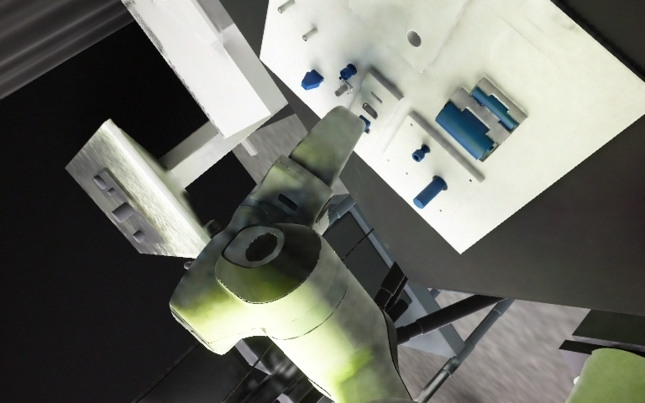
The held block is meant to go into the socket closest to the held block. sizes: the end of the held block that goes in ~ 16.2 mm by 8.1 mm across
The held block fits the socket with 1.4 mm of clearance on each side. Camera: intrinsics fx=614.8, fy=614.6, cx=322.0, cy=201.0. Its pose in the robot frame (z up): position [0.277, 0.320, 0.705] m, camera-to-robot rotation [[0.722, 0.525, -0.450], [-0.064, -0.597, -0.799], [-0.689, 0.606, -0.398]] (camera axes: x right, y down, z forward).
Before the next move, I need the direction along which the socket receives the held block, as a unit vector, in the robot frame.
[0.00, 0.00, -1.00]
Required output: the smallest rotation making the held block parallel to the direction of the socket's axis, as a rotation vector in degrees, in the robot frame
[0, -1, 0]
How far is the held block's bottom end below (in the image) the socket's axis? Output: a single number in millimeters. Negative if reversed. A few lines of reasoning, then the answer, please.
Leading end at (365, 120), socket at (370, 110)
Gap along the axis ≈ 13.5 mm
Pushed straight in, it lands at (372, 114)
Its miss has a component of 4.1 px down in the image
Scale that way ≈ 0.84 px/mm
Offset = 4.1 / 0.84 = 4.9 mm
Answer: +4.9
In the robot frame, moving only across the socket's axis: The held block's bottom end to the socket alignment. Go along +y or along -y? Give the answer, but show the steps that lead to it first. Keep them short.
Move down in the image ≈ -4.8 mm, along [0.84, -0.55, 0.00]
Move farther from the camera ≈ -0.1 mm, along [-0.55, -0.84, 0.00]
y: -4.8 × -0.55 + -0.1 × -0.84 = 2.7 mm
Answer: +y
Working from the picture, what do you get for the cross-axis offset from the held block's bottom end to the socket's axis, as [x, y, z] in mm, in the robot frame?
[-4.0, 2.7, 0.0]
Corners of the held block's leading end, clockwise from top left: (360, 114), (371, 122), (369, 126), (359, 118)
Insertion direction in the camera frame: [0.69, -0.61, 0.40]
